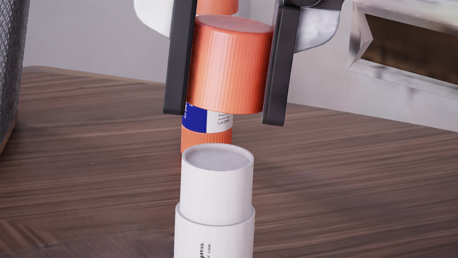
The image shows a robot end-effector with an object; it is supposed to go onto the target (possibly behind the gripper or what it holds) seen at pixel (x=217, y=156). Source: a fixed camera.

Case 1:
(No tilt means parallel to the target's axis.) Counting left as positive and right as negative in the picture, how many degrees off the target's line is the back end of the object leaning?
-5.3°

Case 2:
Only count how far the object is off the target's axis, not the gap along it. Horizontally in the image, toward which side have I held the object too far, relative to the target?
The right.

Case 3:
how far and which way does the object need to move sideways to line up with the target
0.9 mm left

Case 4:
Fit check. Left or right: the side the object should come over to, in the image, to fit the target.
Left

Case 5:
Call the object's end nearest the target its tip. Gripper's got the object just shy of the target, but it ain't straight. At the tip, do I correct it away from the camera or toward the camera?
Away

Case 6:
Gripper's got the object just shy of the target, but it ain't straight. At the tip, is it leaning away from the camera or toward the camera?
Toward

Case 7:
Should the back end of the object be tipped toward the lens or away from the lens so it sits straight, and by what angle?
Toward the lens, 6.0°

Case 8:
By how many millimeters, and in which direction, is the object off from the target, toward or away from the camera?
9.5 mm toward the camera

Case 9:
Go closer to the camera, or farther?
Farther.
